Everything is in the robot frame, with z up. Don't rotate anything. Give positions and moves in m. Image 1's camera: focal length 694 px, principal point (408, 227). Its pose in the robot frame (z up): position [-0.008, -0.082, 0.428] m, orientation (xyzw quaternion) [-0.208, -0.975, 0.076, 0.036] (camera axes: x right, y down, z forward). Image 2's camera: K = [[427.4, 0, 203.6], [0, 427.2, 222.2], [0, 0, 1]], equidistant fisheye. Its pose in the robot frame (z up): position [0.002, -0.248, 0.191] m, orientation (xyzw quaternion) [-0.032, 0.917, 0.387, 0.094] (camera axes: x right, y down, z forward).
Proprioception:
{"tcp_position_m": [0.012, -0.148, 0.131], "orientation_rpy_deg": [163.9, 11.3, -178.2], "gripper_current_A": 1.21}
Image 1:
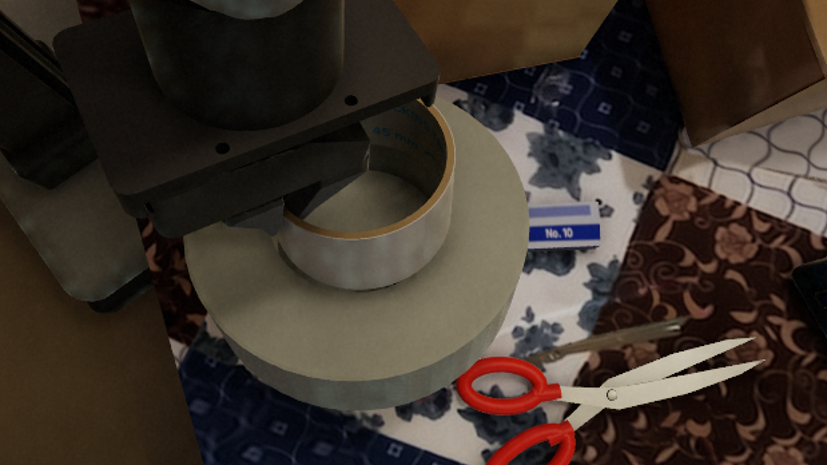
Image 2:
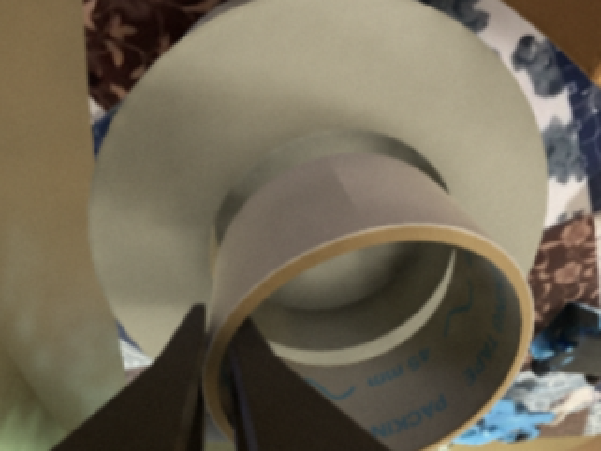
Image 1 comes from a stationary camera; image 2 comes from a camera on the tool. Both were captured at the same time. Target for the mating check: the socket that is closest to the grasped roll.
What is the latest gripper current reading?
1.21 A
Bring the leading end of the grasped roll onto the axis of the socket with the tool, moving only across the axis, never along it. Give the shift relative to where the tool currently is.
[0.002, -0.004, -0.001]
